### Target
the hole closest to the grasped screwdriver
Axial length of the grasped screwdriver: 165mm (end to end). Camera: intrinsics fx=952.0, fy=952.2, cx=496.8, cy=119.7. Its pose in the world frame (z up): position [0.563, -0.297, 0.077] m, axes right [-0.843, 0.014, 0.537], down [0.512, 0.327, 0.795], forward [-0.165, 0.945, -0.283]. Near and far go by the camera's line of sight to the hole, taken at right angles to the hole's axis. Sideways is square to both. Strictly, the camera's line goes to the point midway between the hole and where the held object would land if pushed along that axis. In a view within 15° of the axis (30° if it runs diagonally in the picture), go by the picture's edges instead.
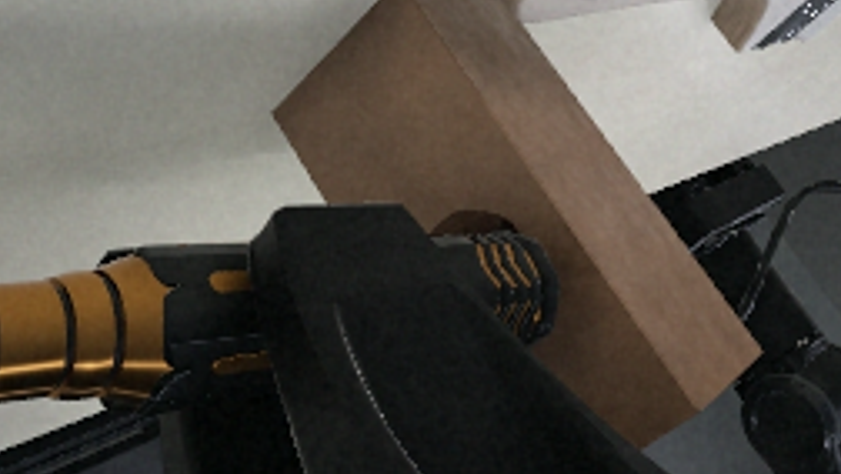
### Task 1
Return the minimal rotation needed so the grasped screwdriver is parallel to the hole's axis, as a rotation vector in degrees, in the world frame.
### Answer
[-10, -6, -7]

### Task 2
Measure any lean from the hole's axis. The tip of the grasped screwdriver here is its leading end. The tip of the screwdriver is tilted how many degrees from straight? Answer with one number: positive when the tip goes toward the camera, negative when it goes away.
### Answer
+10°

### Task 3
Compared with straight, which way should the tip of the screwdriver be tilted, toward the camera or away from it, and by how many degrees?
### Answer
Away from the camera, 10°

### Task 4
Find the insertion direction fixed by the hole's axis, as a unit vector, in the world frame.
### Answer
[-0.56, 0.83, 0.00]

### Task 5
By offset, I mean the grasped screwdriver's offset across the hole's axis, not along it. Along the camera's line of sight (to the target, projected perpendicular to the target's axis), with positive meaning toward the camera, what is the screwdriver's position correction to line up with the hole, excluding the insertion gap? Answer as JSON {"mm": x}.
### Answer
{"mm": -9.1}

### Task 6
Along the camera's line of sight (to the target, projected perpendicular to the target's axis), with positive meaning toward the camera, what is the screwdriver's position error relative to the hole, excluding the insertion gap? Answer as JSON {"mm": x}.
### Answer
{"mm": 9.1}

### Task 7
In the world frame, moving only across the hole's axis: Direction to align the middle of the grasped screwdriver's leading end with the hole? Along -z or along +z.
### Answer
-z

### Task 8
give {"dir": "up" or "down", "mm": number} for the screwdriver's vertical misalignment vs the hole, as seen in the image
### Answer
{"dir": "down", "mm": 4.0}

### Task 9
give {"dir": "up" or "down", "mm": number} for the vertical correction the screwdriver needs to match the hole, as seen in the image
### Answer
{"dir": "up", "mm": 4.0}
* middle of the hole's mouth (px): [476, 279]
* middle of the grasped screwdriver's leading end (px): [515, 291]
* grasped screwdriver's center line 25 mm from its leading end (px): [400, 303]
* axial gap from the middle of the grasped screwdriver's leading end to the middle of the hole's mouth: 4.7 mm
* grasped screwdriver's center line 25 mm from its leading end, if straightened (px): [430, 323]
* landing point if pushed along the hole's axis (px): [528, 286]
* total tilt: 14°
